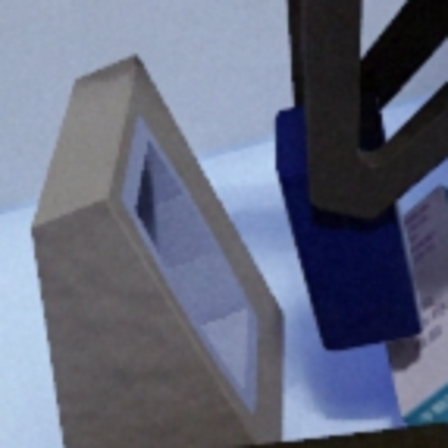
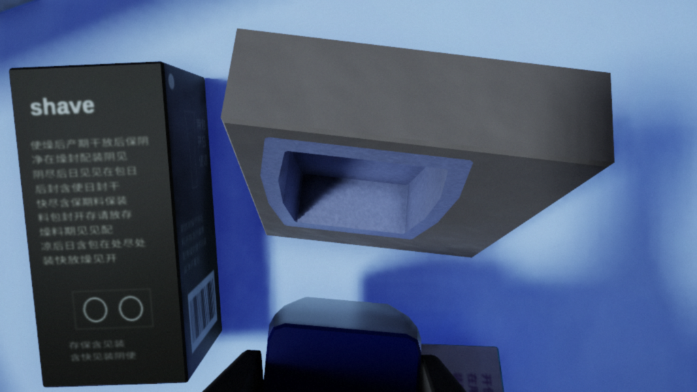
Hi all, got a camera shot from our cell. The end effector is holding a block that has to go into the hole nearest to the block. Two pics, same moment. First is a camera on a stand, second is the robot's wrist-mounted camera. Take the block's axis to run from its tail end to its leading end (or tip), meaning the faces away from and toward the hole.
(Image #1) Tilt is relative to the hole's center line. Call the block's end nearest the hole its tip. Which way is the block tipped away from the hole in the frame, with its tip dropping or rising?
rising
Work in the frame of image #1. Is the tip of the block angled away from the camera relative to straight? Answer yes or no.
no
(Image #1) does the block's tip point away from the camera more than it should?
no
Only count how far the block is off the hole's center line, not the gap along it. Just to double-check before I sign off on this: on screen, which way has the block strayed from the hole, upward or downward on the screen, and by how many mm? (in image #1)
Downward, 2 mm
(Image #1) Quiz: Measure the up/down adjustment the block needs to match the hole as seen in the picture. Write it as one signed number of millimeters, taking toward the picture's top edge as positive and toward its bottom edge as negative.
+2 mm
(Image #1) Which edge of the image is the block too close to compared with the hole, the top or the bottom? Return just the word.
bottom
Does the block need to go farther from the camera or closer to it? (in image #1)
Closer to the camera, by 1 mm.
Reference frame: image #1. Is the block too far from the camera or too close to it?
Too far from the camera, by 1 mm.
